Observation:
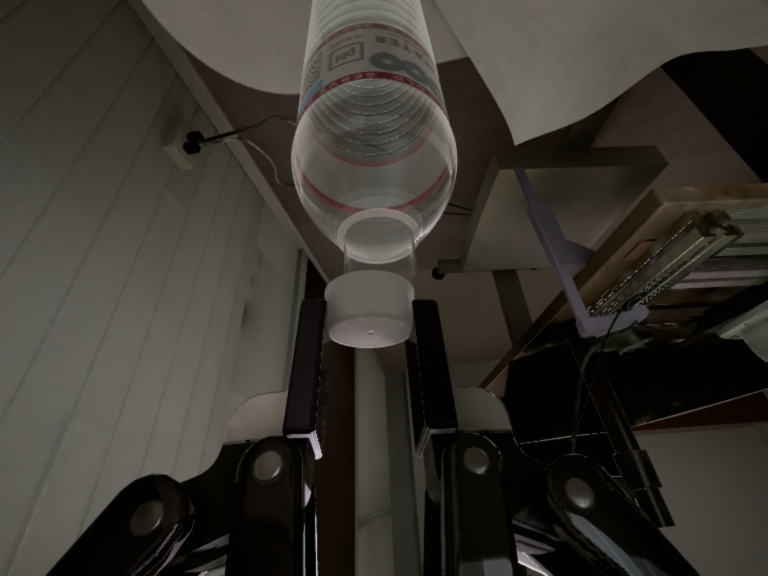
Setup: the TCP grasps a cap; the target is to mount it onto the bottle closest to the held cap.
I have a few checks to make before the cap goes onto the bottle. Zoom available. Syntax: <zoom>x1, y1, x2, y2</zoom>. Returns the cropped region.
<zoom>270, 200, 460, 390</zoom>
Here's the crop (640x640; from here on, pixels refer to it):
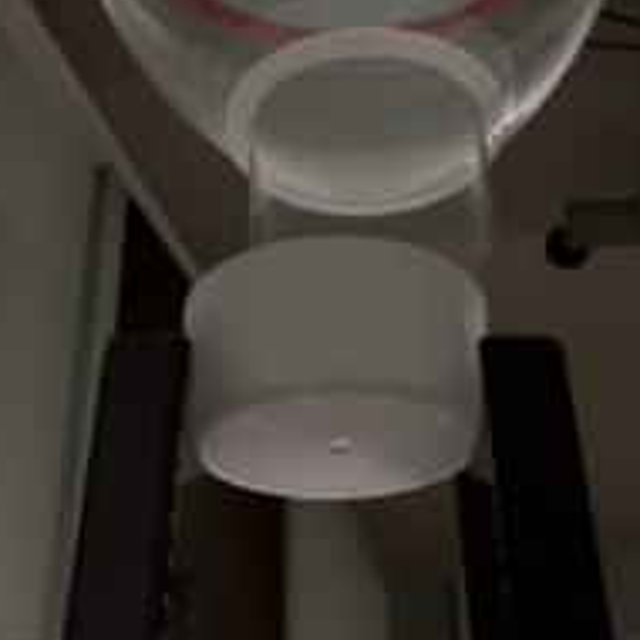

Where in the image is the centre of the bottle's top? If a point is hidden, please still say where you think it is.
(366, 137)

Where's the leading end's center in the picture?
(336, 318)

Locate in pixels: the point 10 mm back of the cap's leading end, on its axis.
(337, 418)

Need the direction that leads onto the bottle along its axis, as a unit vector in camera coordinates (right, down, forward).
[-0.05, -0.86, 0.51]

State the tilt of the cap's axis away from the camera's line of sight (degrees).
61

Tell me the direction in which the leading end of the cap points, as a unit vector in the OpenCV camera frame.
[-0.04, -0.87, 0.50]

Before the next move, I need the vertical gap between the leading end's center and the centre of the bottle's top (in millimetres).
21.2

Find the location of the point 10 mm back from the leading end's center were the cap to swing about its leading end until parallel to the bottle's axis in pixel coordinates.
(338, 417)

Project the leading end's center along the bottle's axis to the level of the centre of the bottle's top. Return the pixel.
(330, 137)

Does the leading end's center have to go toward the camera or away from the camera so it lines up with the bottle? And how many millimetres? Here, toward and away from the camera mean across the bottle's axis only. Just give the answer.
0.2 mm away
